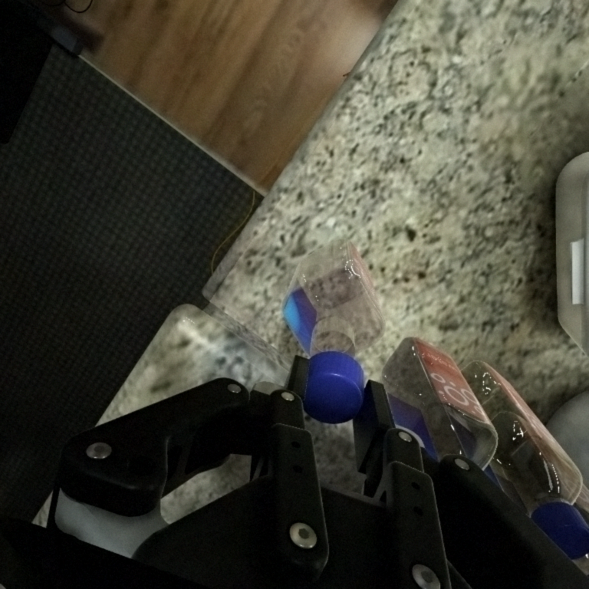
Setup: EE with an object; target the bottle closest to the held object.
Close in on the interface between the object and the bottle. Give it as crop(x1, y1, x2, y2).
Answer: crop(260, 270, 410, 420)
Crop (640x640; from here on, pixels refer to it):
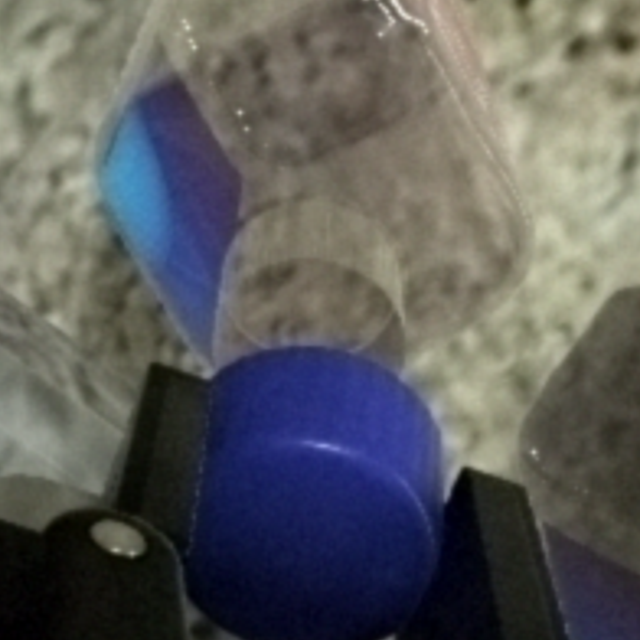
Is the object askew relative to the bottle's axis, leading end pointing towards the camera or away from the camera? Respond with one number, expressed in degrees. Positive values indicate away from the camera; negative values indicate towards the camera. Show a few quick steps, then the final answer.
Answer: Leading end at (310, 458)
10 mm back along its center line: (303, 514)
If it were straight, that would be at (308, 506)
The difference has a component of 9.0 px away from the camera
At about 7.93 px/mm, that's 9.0 / 7.93 = 1.1 mm
Its rear end leans asin(1.1 / 10) = 6° that way, so its leading end points towards the camera
Answer: -6
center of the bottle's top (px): (307, 347)
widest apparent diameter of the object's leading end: 270 px
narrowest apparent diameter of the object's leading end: 217 px
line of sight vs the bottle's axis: 27°
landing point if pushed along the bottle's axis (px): (312, 345)
